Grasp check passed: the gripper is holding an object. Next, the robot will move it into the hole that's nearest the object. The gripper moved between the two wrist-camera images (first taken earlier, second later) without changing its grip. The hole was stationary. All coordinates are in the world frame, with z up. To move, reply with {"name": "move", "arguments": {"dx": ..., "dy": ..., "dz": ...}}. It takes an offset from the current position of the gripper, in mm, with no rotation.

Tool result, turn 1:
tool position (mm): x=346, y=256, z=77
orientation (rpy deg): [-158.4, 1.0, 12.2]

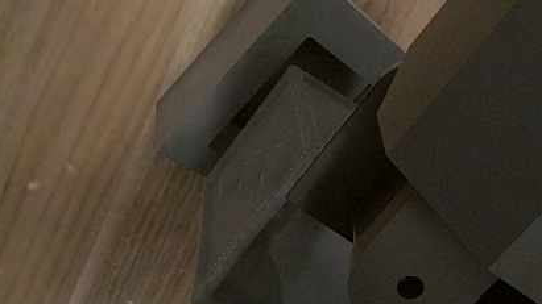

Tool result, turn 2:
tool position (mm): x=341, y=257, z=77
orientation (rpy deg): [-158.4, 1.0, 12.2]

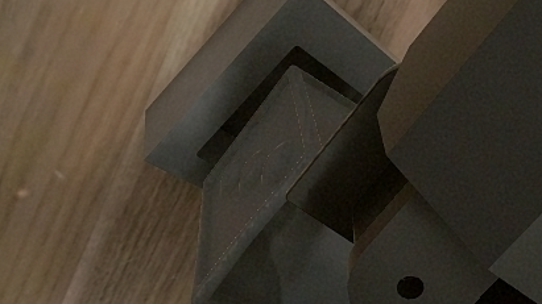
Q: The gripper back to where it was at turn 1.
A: {"name": "move", "arguments": {"dx": 5, "dy": -1, "dz": 0}}

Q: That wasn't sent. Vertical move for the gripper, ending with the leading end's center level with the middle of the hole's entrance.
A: {"name": "move", "arguments": {"dx": 0, "dy": 0, "dz": -13}}

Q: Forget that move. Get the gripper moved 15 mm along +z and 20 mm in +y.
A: {"name": "move", "arguments": {"dx": 0, "dy": 20, "dz": 15}}
